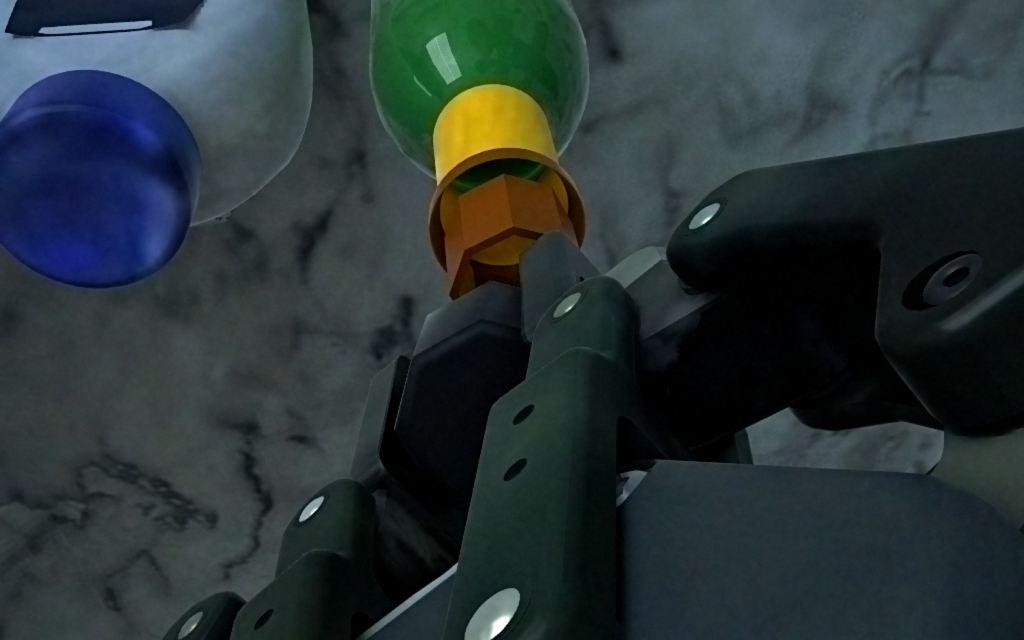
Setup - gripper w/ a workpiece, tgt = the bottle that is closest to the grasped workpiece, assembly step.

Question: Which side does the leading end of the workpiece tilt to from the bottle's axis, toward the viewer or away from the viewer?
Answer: Away
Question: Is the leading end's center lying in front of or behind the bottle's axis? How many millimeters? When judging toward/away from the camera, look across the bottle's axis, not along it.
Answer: 1 mm behind
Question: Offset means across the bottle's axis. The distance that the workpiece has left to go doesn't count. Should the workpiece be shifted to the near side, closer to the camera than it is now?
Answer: Yes
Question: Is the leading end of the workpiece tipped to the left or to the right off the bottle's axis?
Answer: Right
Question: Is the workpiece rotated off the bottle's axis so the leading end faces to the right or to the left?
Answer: Right
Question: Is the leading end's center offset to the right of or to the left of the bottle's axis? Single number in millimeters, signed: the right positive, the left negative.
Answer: -4
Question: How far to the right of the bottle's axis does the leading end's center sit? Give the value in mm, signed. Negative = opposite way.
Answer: -4
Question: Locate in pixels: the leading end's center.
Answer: (503, 365)
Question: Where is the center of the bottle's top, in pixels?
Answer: (518, 287)
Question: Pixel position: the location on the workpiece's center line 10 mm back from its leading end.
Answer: (500, 390)
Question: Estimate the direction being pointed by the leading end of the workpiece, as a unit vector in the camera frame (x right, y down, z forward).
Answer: [0.04, -0.30, 0.95]
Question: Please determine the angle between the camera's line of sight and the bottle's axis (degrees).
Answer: 32.5
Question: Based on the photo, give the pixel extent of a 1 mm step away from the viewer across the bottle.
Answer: 5.3
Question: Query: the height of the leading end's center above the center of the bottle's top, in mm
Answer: 18
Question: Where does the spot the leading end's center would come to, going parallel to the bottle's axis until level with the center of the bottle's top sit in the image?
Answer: (494, 298)
